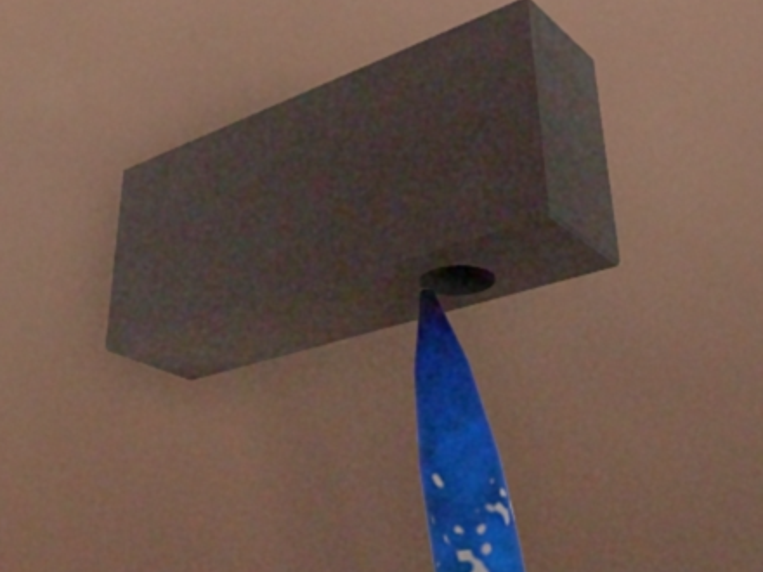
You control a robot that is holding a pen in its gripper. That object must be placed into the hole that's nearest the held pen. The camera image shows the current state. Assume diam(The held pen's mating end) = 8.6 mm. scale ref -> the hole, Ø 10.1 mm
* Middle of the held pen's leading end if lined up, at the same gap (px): (457, 284)
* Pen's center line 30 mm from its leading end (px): (470, 523)
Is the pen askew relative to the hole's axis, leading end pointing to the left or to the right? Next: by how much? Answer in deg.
Left, 8°
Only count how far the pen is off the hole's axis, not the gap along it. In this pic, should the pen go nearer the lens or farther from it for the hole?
Nearer
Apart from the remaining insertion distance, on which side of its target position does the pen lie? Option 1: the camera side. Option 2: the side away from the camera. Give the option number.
2
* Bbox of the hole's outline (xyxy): [418, 265, 495, 295]
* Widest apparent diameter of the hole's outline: 77 px
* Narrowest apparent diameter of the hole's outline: 30 px
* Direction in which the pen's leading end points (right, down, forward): [-0.16, -0.96, 0.24]
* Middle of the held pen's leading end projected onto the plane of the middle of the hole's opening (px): (426, 284)
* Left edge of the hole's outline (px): (418, 282)
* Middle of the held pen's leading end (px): (426, 288)
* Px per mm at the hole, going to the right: 7.7
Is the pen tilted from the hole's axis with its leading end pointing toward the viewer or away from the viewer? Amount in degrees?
Toward, 16°
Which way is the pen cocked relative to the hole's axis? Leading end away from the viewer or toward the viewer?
Toward
